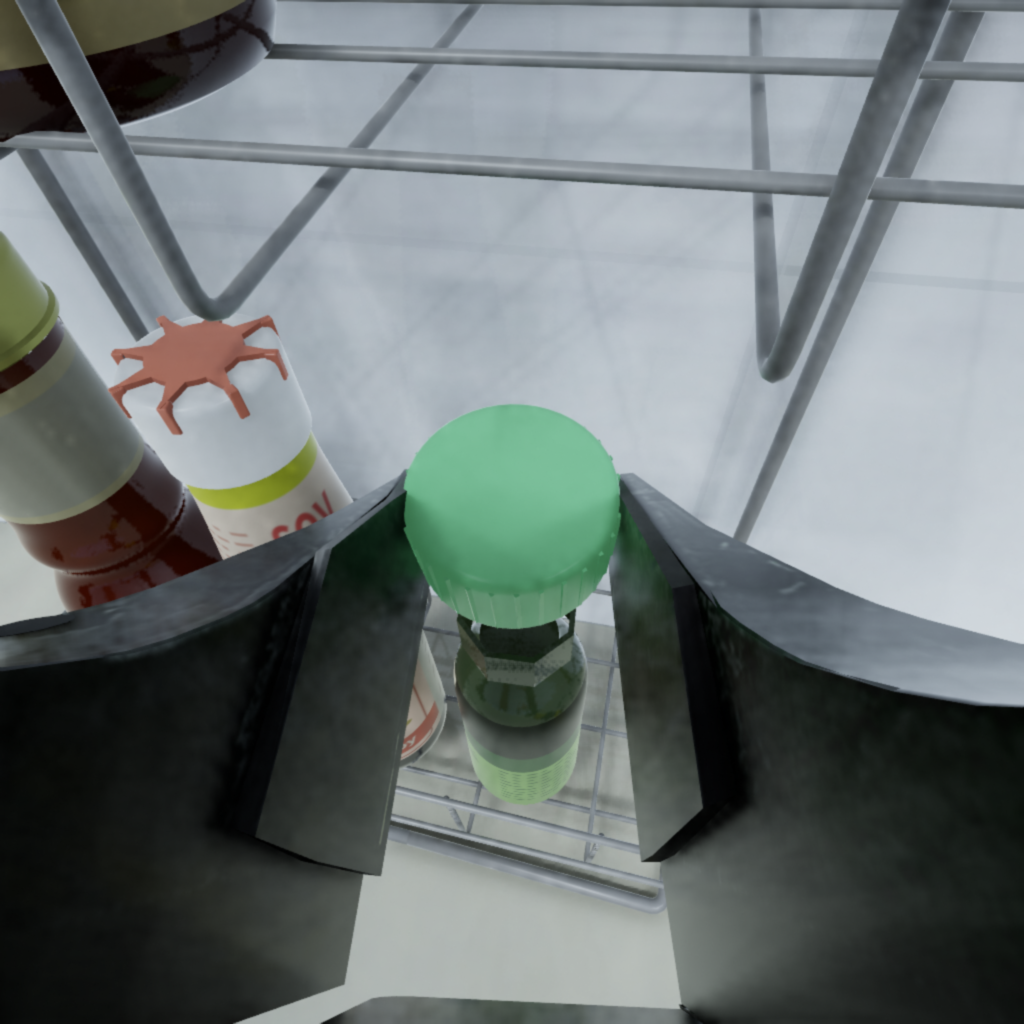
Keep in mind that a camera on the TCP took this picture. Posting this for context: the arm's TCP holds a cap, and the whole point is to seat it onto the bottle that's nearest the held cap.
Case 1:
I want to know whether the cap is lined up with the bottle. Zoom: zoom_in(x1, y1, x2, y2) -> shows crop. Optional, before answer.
zoom_in(320, 380, 770, 830)
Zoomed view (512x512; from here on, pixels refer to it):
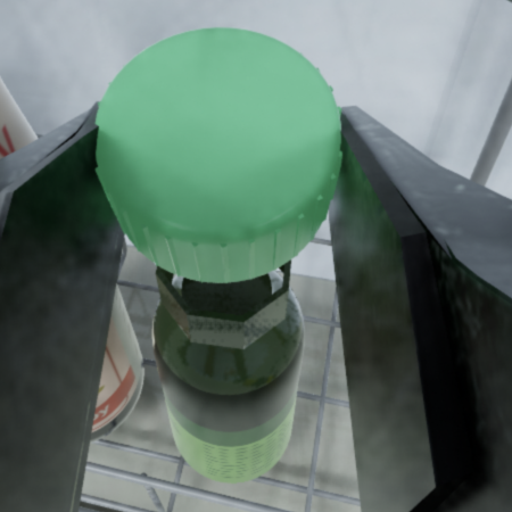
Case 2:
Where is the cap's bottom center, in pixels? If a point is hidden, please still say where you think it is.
[221, 177]
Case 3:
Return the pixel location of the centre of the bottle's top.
[226, 257]
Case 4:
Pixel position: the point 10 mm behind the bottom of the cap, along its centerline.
[218, 148]
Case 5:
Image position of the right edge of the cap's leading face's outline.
[332, 170]
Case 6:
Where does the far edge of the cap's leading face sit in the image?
[215, 85]
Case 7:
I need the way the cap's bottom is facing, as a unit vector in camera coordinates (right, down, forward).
[0.04, 0.48, 0.87]
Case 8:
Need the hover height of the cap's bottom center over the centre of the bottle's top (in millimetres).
41.5
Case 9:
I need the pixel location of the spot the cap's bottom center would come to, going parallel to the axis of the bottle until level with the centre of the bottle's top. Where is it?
[228, 290]
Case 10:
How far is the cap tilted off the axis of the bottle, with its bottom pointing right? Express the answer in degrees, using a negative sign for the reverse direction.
+1
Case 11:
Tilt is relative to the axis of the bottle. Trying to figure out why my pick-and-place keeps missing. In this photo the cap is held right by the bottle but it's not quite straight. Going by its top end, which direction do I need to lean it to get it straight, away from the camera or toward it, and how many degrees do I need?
Away from the camera, 9°
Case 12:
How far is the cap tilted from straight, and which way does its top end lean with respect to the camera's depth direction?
9 degrees, top end toward the camera
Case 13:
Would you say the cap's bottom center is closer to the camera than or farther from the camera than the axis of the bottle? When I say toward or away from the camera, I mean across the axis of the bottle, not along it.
closer
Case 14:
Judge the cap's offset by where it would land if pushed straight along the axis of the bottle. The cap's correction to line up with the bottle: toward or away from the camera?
Away
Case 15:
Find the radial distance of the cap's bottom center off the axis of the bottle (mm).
8.1
